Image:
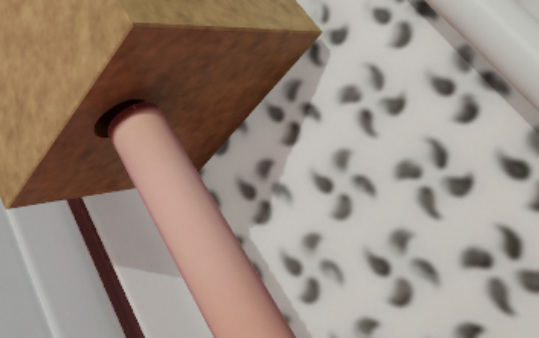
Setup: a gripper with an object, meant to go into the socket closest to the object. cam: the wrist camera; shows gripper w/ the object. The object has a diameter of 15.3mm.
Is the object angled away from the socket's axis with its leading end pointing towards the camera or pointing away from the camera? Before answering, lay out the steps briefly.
If it were straight, the object would be seen about 64° from end-on
It's seen about 60° from end-on
Its rear end leans 64 - 60 = 4° towards the camera, so its leading end points away from the camera
So: away

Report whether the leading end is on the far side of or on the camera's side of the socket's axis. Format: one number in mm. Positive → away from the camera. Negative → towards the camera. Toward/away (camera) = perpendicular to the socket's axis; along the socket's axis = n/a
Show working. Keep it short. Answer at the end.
Leading end at [133, 121], socket at [121, 118]
Gap along the axis ≈ 2.6 mm
Pushed straight in, it lands at [129, 113]
Its miss has a component of 0.1 px towards the camera
Scale that way ≈ 1.7 px/mm
Offset = 0.1 / 1.7 = 0.1 mm
So: -0.1
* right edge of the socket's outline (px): [147, 103]
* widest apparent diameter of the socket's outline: 61 px
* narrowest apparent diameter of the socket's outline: 28 px
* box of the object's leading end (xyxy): [107, 101, 159, 140]
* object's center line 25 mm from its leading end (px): [177, 199]
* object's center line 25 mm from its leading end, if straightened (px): [179, 200]
